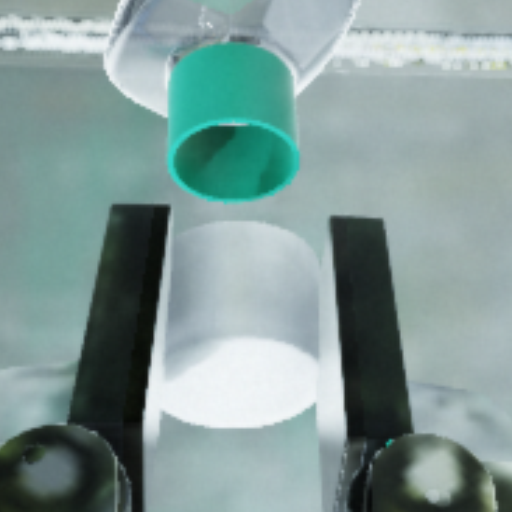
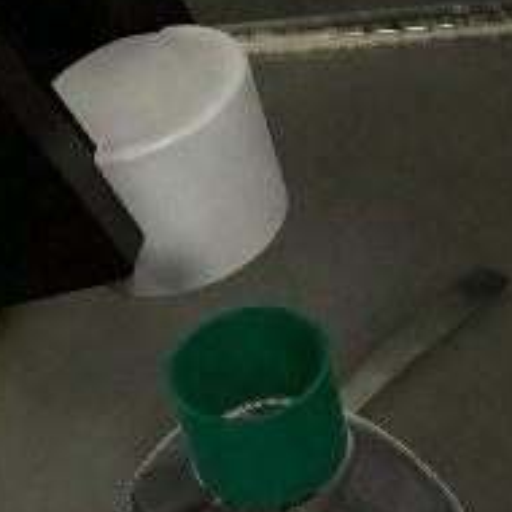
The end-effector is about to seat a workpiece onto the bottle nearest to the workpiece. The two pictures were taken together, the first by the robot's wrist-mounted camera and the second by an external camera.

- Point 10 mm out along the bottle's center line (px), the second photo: (230, 302)
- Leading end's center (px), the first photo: (235, 273)
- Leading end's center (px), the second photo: (182, 225)
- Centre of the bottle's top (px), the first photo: (234, 162)
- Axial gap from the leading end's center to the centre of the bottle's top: 22.0 mm
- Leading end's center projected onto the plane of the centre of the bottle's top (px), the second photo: (223, 364)
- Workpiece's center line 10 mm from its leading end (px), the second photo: (156, 152)
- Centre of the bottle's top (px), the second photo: (246, 362)
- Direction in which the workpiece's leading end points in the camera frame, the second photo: [0.36, 0.67, 0.65]
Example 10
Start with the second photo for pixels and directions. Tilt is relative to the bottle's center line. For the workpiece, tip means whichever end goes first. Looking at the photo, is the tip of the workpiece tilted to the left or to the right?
To the right.
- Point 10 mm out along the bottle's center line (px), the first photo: (236, 215)
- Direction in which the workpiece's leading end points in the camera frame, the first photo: [-0.08, -0.78, 0.62]
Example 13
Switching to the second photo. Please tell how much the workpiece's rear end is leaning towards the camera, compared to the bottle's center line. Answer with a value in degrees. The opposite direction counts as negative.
-1
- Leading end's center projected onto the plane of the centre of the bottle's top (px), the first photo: (231, 150)
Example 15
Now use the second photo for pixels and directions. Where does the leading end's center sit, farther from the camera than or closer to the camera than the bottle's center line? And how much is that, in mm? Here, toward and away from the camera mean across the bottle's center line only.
0.8 mm farther
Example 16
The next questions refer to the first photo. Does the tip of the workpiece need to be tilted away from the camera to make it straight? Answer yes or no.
no
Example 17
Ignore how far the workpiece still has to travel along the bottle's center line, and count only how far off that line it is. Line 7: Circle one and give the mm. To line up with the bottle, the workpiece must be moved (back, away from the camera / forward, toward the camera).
Back, away from the camera, 2.9 mm
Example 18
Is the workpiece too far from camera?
No
